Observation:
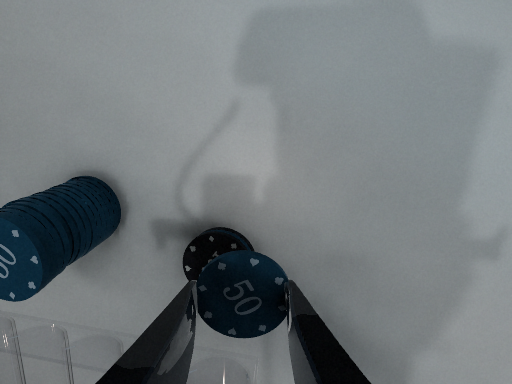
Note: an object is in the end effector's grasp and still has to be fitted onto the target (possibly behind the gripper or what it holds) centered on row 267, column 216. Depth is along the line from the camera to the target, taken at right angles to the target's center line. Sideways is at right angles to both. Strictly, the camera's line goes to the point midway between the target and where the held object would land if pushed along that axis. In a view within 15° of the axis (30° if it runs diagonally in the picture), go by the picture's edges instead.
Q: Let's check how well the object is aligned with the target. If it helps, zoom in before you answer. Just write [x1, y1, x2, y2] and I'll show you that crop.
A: [160, 104, 440, 384]
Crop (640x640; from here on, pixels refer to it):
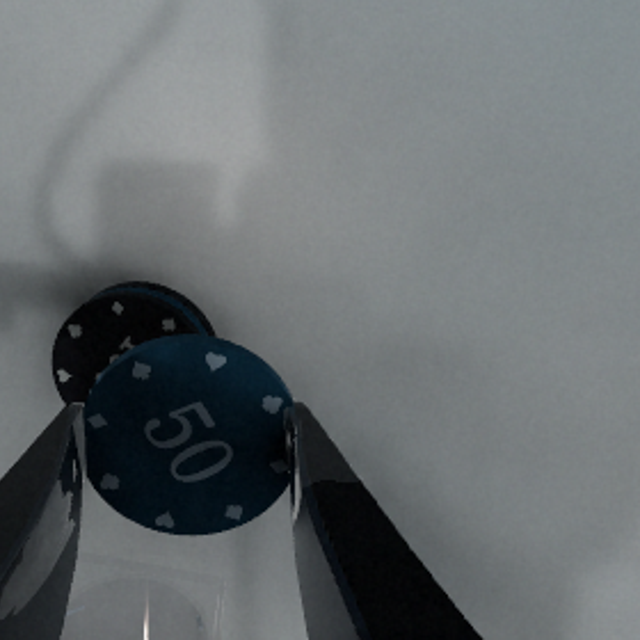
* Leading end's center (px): (190, 433)
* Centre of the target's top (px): (129, 372)
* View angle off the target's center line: 34°
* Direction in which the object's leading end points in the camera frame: [0.01, -0.25, 0.97]
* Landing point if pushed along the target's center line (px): (216, 352)

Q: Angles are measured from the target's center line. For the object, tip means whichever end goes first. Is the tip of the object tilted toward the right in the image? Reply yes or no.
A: no

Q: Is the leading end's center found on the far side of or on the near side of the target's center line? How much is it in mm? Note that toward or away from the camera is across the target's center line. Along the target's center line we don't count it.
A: Near side, 14.6 mm

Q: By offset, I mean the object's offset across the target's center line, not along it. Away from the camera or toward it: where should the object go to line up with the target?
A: Away from it

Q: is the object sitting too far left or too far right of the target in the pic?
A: too far right

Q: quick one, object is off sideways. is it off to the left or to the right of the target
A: to the right
